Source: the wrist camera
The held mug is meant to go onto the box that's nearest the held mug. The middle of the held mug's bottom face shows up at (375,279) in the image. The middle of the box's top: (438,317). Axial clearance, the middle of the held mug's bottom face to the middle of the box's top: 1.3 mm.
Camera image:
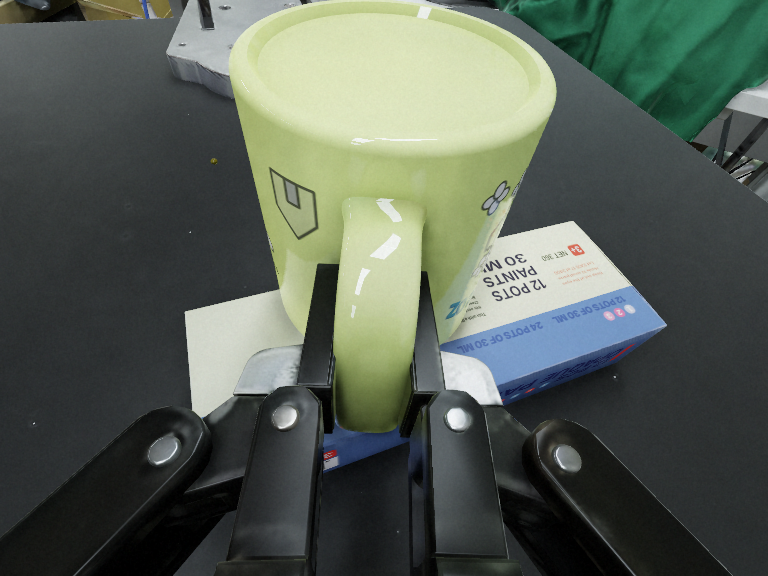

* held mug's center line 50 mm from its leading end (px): (383,193)
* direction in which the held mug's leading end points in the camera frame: [-0.07, 0.60, 0.80]
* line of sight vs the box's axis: 34°
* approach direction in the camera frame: [-0.08, 0.59, 0.80]
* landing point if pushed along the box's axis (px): (375,281)
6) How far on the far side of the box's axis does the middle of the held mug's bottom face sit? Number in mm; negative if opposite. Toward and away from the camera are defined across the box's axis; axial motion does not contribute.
12.3
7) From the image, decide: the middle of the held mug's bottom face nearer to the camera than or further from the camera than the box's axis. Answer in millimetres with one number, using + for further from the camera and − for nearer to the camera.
12.3
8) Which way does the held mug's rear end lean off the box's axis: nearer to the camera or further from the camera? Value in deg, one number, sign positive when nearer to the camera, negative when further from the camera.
0
